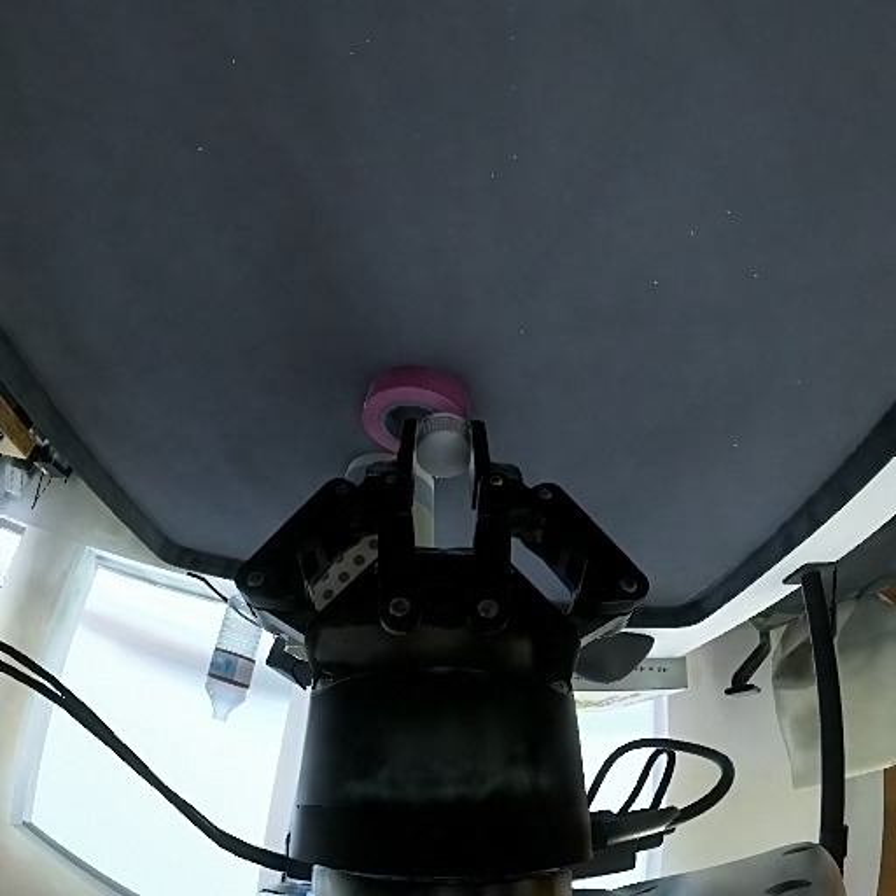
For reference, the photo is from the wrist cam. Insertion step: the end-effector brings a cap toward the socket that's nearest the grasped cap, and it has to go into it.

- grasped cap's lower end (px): [443, 436]
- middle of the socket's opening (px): [413, 425]
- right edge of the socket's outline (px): [443, 431]
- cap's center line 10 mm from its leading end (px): [443, 448]
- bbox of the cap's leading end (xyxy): [414, 411, 472, 460]
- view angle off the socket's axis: 51°
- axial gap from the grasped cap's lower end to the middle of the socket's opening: 5.2 mm
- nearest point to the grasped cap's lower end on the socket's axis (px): [411, 434]
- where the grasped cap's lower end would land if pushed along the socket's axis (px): [445, 428]
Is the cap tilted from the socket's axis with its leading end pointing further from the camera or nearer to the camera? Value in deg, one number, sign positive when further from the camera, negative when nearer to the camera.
20
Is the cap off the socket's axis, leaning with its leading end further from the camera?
yes
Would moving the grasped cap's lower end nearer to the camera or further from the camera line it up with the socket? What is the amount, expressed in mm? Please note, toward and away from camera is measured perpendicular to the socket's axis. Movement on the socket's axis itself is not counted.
2.4 mm further
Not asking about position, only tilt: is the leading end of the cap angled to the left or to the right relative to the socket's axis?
left
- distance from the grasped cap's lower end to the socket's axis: 15.5 mm
